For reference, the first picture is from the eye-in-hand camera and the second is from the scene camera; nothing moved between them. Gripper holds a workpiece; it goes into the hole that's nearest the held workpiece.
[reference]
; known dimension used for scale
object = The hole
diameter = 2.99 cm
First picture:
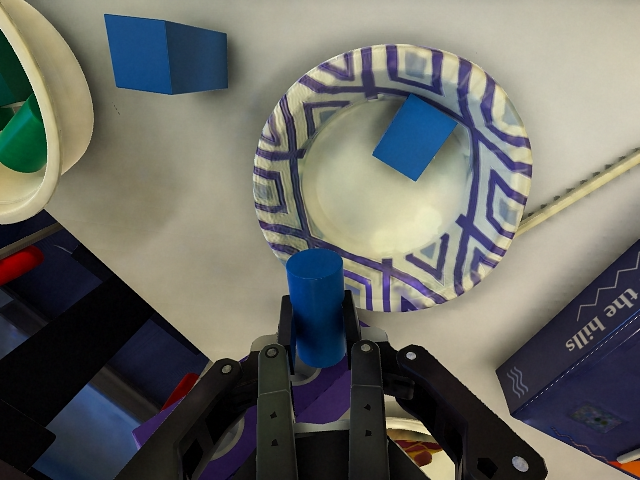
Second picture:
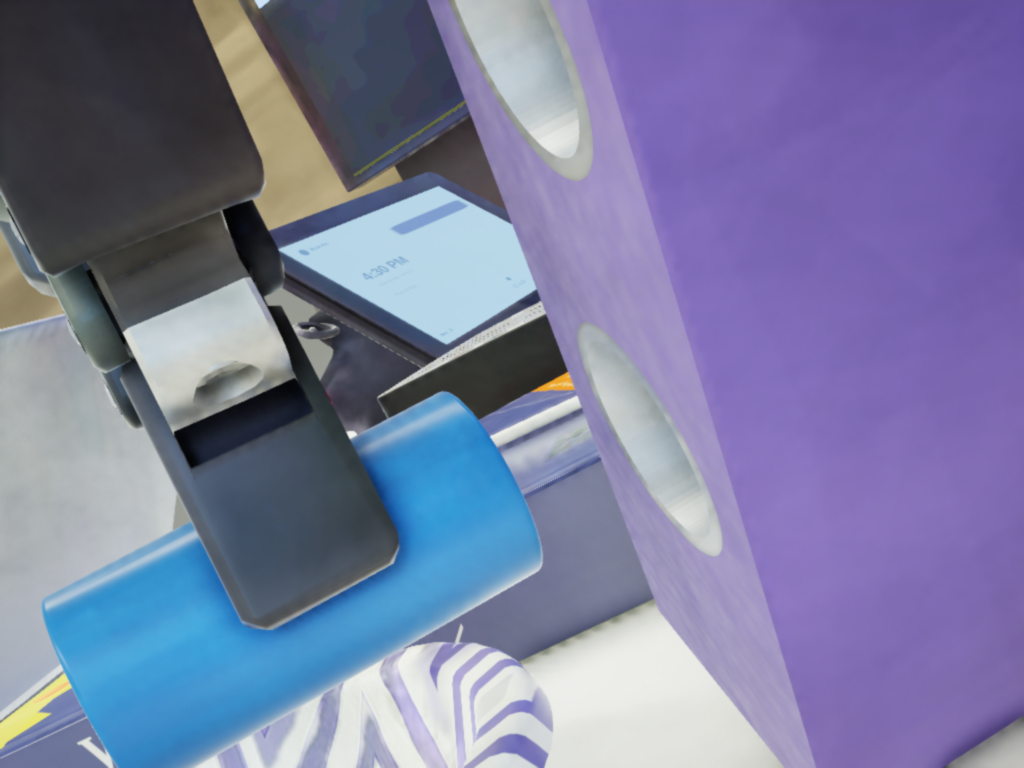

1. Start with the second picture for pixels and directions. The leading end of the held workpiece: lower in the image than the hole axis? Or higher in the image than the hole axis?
Higher
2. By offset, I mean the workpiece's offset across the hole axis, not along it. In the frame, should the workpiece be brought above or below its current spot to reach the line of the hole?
Below
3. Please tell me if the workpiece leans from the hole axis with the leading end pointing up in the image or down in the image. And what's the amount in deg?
1° down
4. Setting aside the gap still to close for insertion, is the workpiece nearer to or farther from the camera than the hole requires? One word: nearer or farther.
farther
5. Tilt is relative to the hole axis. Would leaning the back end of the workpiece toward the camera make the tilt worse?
Yes
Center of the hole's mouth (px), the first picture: [294, 362]
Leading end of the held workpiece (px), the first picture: [321, 348]
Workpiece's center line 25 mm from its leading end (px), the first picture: [318, 315]
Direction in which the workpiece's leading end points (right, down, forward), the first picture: [0.07, 0.88, 0.47]
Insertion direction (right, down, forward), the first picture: [-0.04, 0.88, 0.47]
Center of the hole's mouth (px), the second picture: [646, 439]
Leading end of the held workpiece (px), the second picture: [490, 479]
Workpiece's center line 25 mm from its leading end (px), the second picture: [335, 566]
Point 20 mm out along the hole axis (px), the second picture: [515, 514]
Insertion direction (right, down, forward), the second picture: [0.86, -0.48, 0.15]
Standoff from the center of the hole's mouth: 19 mm
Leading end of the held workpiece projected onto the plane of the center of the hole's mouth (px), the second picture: [604, 415]
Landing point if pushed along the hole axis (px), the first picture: [320, 371]
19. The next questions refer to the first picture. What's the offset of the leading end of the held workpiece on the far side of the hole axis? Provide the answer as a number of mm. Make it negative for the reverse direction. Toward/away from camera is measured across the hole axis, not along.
-6
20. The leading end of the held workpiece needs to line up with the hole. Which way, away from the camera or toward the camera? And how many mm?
6 mm away
